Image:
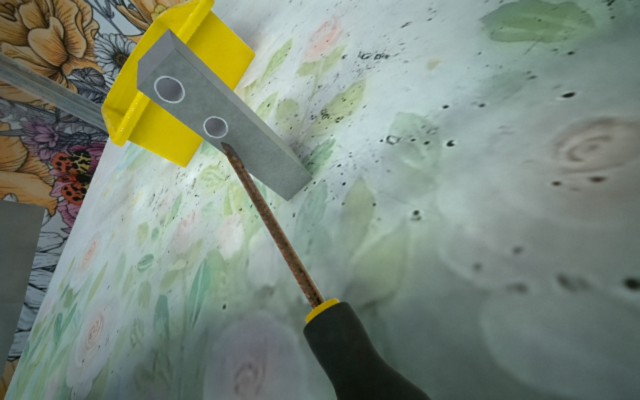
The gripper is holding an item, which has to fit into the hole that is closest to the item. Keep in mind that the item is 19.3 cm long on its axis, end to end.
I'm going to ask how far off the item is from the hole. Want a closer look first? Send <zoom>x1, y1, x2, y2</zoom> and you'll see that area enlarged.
<zoom>170, 100, 270, 200</zoom>
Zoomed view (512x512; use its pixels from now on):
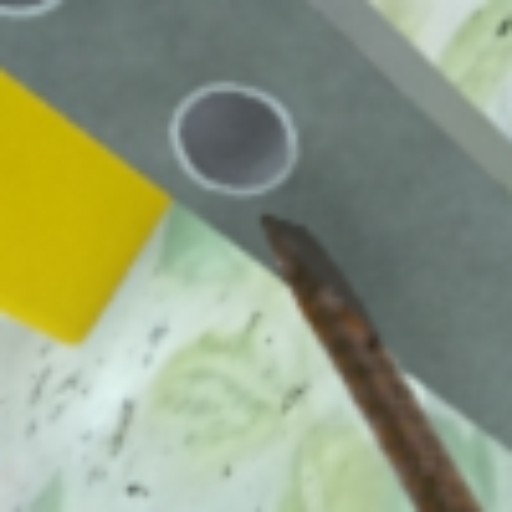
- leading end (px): [283, 223]
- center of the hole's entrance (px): [235, 140]
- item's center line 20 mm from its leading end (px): [355, 347]
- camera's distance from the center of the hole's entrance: 16.0 cm
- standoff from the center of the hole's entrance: 4 mm
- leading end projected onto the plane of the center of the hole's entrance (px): [276, 207]
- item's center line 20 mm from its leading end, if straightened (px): [324, 324]
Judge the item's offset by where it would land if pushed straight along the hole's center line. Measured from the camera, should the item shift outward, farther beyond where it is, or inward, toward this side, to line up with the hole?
Inward
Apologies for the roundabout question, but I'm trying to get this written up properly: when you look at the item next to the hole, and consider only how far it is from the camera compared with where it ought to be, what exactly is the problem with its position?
It's too far from the camera
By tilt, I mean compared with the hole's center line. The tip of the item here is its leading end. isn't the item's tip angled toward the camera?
yes
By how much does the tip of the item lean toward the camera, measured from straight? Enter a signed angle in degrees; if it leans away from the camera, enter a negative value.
11.0°
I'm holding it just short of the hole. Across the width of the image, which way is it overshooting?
To the right.
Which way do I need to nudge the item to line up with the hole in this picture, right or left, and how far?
Left, 1 mm
